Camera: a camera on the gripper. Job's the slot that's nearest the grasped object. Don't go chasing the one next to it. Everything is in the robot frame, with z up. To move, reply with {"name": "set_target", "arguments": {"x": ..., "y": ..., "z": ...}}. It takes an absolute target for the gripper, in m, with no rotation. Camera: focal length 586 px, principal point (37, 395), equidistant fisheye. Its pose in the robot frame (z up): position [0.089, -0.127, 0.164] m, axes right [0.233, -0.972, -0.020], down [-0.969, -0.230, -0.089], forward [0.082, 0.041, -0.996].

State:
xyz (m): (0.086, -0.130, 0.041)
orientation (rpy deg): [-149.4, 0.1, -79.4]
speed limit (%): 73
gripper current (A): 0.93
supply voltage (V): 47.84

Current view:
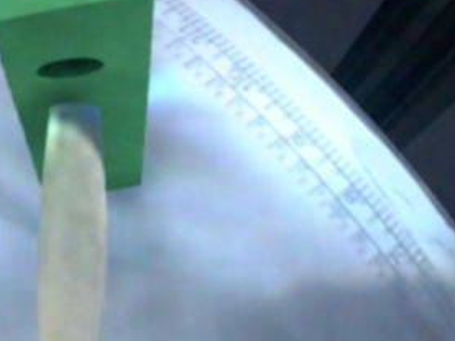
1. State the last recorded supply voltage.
47.84 V

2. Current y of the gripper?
-0.130 m

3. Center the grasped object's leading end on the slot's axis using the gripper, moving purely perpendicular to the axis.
{"name": "set_target", "arguments": {"x": 0.086, "y": -0.130, "z": 0.048}}
